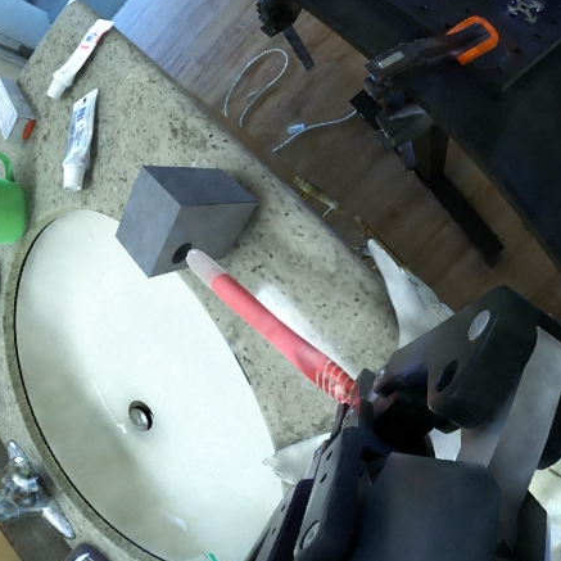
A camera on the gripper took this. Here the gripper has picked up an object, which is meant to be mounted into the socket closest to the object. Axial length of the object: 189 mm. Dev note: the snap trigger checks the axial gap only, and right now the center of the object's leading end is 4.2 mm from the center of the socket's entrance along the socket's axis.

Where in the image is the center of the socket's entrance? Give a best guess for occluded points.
(181, 253)

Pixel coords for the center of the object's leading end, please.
(190, 254)

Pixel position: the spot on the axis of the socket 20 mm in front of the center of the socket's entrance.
(204, 277)

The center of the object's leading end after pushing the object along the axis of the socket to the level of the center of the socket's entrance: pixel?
(185, 249)

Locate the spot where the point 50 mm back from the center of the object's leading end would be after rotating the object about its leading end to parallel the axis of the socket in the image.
(252, 319)

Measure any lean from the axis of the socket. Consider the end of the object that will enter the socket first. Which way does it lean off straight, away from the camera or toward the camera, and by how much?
Away from the camera, 15.0°

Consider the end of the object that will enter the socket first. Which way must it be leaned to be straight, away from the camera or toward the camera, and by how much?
Toward the camera, 15.0°

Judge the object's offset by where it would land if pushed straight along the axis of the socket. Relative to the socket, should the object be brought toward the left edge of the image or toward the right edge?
It should be brought toward the left edge.

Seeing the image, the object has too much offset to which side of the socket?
The right
